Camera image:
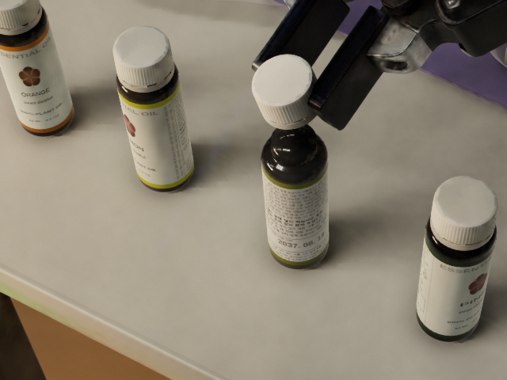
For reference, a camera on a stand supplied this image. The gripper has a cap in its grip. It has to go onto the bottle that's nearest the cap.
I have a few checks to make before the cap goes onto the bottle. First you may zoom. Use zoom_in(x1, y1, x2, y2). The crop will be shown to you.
zoom_in(210, 60, 360, 210)
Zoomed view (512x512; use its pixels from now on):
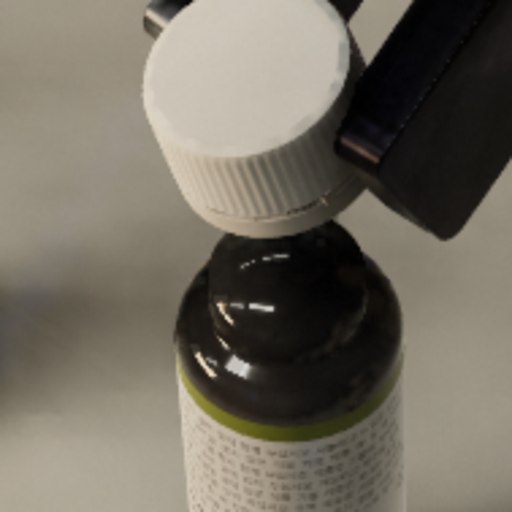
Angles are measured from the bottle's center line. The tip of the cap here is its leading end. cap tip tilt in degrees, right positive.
13
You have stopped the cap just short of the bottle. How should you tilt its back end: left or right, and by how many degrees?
Right, 13°
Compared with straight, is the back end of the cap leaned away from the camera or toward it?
Toward the camera
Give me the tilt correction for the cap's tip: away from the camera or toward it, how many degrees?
Toward the camera, 4°
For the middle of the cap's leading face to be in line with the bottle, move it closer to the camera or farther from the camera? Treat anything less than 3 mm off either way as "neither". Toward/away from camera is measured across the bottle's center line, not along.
neither
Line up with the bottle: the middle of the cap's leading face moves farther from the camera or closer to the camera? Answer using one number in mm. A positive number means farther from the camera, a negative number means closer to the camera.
0.4
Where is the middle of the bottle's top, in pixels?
(286, 271)
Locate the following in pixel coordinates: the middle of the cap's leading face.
(281, 145)
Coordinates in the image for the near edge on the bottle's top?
(289, 335)
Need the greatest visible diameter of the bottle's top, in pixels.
157
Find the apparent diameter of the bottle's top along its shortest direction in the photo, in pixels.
126
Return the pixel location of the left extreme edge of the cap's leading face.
(175, 164)
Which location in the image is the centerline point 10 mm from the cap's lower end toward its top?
(255, 88)
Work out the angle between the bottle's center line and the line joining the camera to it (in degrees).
37
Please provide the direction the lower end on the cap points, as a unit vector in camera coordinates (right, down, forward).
[0.27, 0.49, 0.83]
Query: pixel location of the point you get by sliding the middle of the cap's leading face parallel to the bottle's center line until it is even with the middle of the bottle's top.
(287, 274)
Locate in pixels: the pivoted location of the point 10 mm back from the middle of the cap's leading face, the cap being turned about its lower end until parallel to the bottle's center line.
(278, 80)
